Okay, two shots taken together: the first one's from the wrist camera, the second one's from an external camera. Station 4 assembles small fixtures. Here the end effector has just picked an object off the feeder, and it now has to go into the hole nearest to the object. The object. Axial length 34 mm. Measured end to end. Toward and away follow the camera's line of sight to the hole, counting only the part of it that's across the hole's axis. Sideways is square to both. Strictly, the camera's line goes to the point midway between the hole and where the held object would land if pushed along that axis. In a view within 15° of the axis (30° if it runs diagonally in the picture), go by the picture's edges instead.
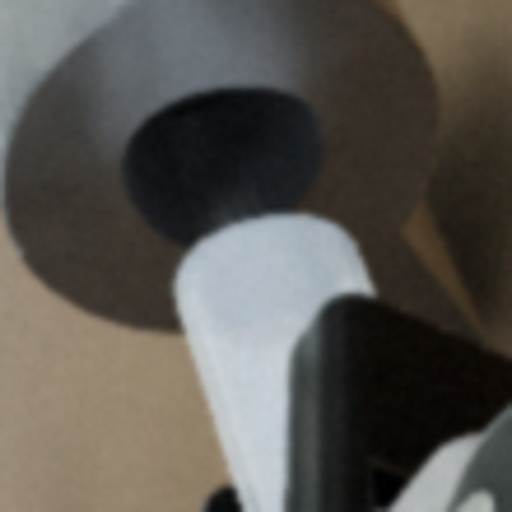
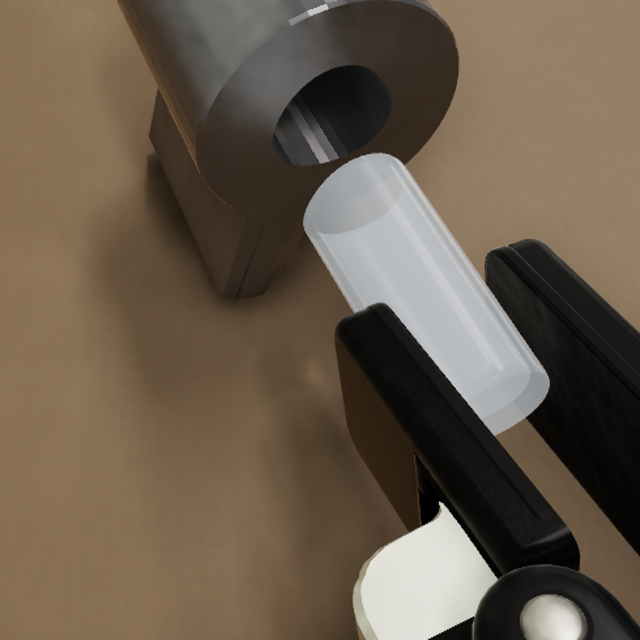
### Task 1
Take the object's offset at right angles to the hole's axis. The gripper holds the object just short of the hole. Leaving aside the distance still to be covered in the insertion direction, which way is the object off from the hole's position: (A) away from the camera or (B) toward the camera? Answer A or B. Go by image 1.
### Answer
A

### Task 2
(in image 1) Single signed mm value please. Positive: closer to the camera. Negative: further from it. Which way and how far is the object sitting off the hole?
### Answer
-3.1
